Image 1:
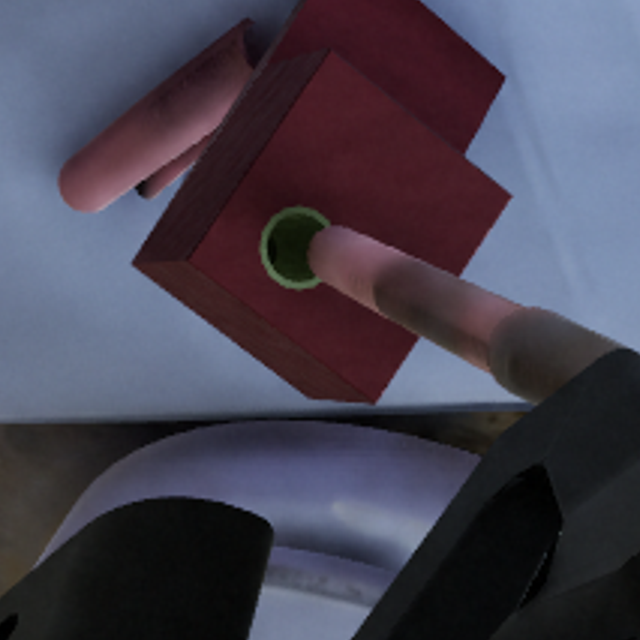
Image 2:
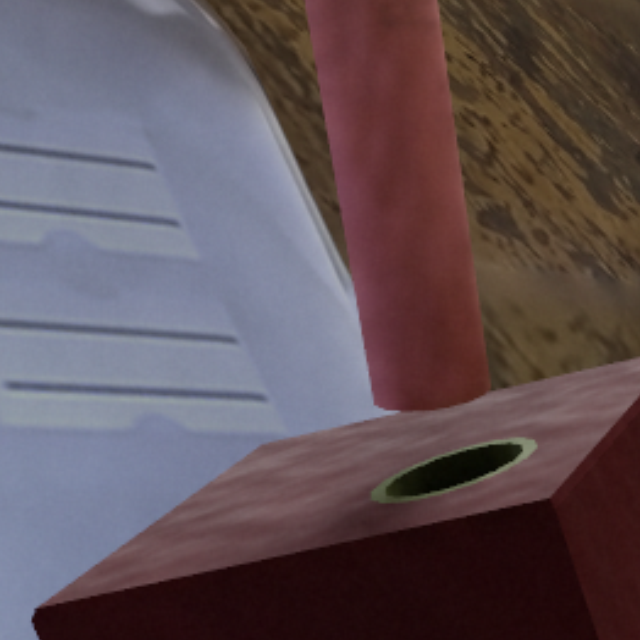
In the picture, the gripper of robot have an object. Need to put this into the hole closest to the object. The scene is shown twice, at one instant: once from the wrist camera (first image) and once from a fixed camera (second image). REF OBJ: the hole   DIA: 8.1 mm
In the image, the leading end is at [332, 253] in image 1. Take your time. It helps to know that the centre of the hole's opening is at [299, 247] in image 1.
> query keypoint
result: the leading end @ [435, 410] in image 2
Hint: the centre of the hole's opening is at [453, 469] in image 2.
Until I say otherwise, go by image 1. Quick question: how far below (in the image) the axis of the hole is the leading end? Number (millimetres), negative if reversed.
0.9
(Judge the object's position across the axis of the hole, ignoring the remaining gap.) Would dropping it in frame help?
No
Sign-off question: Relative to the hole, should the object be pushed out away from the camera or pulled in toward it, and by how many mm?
In toward the camera, 3.1 mm
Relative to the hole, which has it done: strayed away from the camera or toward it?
away
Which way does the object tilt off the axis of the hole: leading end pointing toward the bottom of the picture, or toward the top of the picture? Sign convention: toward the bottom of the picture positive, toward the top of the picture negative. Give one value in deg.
-7.8
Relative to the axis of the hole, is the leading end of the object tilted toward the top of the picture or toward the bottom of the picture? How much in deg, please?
Up, 7.8 deg
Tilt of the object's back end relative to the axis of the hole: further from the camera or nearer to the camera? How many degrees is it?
Nearer, 7.9 deg
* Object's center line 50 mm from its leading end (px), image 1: [456, 315]
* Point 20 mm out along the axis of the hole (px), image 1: [363, 243]
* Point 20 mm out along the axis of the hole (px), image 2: [334, 125]
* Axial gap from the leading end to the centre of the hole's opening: 3.0 mm
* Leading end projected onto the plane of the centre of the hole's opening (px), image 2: [451, 457]
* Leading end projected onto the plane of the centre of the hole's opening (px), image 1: [323, 253]
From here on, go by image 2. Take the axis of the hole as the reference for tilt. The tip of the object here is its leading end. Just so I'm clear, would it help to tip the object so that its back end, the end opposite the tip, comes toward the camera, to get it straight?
No
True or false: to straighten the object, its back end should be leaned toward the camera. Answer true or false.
false
